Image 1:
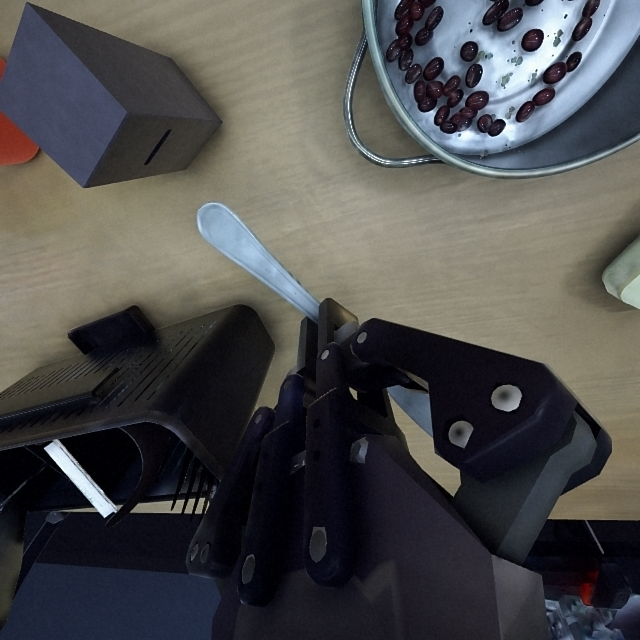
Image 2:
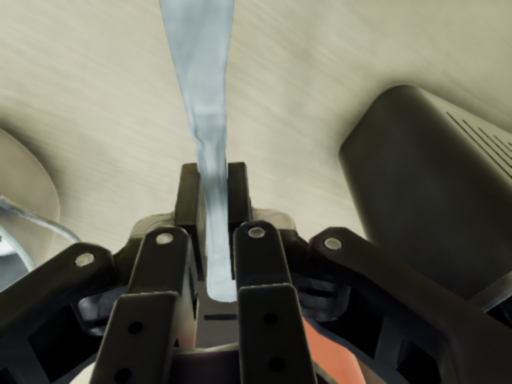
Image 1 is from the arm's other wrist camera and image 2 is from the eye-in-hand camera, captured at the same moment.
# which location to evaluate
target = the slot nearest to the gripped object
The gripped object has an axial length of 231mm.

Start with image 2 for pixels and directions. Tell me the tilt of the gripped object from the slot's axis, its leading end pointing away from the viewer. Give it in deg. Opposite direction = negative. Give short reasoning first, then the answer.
If it were straight, the gripped object would be seen about 33° from end-on
It's seen about 28° from end-on
Its tail end leans 33 - 28 = 5° toward the viewer, so its leading end points away from the viewer
Final answer: 5

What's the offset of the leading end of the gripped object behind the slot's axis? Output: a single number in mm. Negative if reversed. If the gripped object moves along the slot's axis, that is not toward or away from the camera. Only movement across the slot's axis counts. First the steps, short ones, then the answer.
Image 2: leading end at (229, 300), slot at (222, 317)
Image 1: leading end at (199, 209), slot at (157, 147)
Let g be the gap along the axis, d the offset away from image 2's camera, and s the offset to the right in image 2
s ≈ 2.5 mm
In image 2 it looks 8.8 mm out along the axis: 0.51 g + 0.86 d - 0.01 s = 8.8
In image 1 it looks 26.1 mm out along the axis: 0.94 g + 0.32 d + 0.1 s = 26.1
Solving: g = 30.1 mm, d = -7.6 mm
Final answer: -7.6

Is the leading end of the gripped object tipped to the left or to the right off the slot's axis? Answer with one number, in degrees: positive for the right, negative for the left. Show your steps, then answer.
Leading end at (229, 300)
50 mm back along its center line: (222, 241)
If it were straight, that would be at (241, 234)
The difference has a component of 16.8 px to the left
At about 2.38 px/mm, that's 16.8 / 2.38 = 7.1 mm
Its tail end leans asin(7.1 / 50) = 8° that way, so its leading end points to the right
Final answer: 8
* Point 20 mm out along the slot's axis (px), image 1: (192, 186)
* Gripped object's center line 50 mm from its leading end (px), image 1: (283, 283)
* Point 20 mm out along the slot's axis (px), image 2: (225, 297)
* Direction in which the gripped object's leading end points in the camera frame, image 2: [0.01, 0.69, 0.73]
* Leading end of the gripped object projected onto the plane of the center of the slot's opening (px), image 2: (224, 329)
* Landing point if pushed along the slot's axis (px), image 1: (144, 150)
